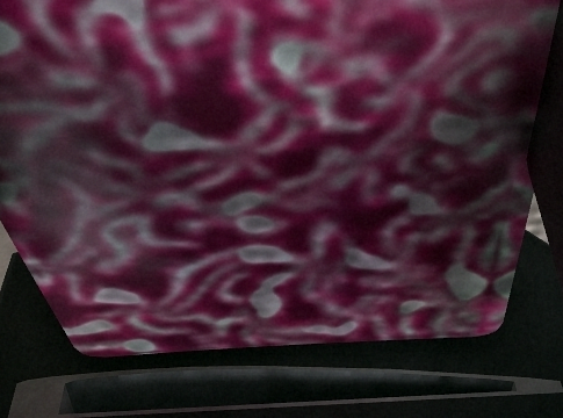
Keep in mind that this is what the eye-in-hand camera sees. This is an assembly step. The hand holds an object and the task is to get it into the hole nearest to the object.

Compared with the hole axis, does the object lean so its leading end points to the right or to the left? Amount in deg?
Right, 5 degrees

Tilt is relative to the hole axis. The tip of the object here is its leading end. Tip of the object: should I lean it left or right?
Left.

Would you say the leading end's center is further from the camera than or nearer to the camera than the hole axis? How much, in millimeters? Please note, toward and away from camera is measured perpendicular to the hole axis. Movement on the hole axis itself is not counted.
Further, 2 mm

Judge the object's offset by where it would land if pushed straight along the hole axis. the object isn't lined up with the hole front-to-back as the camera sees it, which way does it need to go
forward, toward the camera

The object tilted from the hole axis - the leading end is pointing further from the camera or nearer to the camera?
Further

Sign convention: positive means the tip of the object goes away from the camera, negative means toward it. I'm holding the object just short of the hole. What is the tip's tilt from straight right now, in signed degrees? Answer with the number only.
6
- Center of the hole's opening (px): (291, 383)
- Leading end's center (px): (289, 345)
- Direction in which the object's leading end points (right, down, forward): [0.06, 0.64, 0.77]
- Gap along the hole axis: 6 mm
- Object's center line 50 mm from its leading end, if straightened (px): (292, 31)
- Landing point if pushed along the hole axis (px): (288, 370)
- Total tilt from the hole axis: 8 degrees
